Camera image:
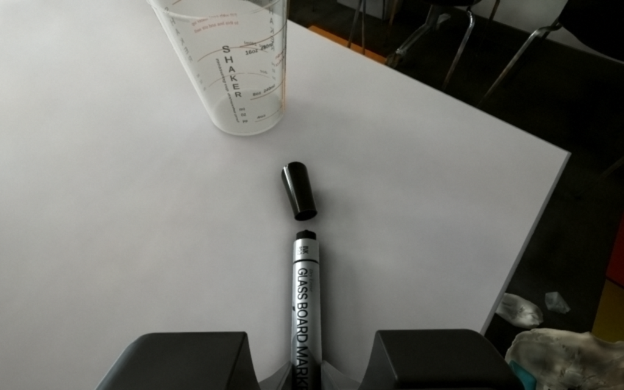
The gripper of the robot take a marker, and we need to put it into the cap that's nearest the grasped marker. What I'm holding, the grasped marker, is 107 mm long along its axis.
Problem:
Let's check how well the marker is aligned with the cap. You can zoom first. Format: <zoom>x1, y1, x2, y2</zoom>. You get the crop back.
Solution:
<zoom>250, 180, 360, 290</zoom>
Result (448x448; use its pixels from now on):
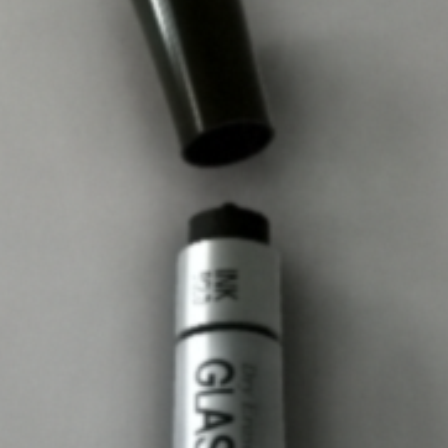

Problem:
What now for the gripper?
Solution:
Tilt the marker's tail end 13° right and 4° farther from the camera, pivoting on its leading end. Move the marker 2.5 mm right and 2.4 mm closer to the camera. Then slide it straight in.
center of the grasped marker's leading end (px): (228, 203)
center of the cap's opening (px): (228, 144)
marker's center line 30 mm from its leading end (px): (229, 385)
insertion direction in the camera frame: [-0.25, -0.83, 0.49]
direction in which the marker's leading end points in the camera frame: [-0.01, -0.84, 0.54]
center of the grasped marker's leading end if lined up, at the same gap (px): (242, 193)
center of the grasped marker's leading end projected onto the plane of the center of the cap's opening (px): (215, 154)
